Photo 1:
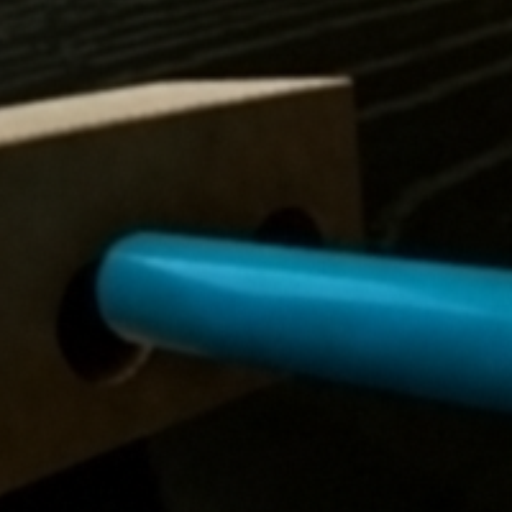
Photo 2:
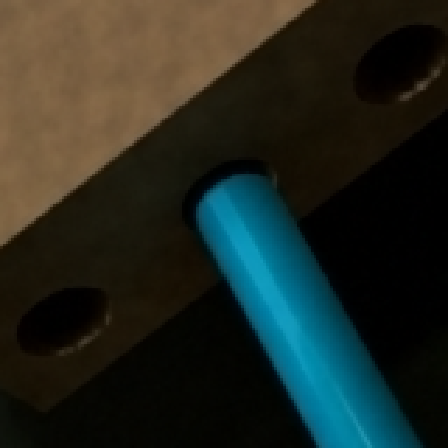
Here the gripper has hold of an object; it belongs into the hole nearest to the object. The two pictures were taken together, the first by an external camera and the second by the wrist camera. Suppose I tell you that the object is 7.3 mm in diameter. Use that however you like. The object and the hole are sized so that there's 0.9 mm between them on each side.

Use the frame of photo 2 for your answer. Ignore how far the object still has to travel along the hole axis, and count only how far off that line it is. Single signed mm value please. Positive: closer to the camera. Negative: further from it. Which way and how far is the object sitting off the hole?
3
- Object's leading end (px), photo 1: [131, 285]
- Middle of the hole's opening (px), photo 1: [109, 320]
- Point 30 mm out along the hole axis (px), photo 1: [469, 384]
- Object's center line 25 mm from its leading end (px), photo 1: [429, 330]
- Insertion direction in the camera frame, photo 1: [-0.79, -0.08, 0.61]
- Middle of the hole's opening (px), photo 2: [229, 196]
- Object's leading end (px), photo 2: [231, 198]
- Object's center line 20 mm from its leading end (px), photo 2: [331, 377]
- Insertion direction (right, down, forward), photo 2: [-0.45, -0.80, 0.40]
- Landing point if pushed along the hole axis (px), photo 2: [221, 179]
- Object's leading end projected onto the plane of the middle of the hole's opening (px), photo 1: [111, 282]

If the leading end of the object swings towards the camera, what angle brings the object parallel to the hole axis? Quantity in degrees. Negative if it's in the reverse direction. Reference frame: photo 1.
0
